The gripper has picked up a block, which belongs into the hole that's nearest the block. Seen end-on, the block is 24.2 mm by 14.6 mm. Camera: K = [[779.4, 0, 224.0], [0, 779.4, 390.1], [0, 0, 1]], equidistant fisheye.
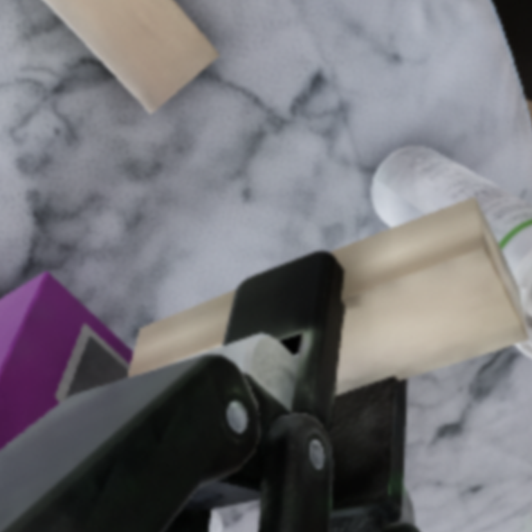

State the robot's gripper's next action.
Tilt the block's tail end 4° towards the camera, pivoting on its leading end. Twist it 2° clockwise, as seen from its tail end. Move the block 2.0 mm towards the camera. Then slide it straight in.
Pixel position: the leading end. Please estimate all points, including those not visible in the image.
[167, 386]
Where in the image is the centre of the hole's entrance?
[121, 403]
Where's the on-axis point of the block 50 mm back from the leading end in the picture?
[378, 312]
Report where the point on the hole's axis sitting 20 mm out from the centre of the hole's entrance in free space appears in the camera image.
[188, 377]
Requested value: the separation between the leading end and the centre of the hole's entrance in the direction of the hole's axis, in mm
12.3 mm
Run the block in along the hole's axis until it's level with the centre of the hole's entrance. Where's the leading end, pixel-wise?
[126, 402]
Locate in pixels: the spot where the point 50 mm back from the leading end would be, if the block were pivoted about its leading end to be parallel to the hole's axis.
[370, 308]
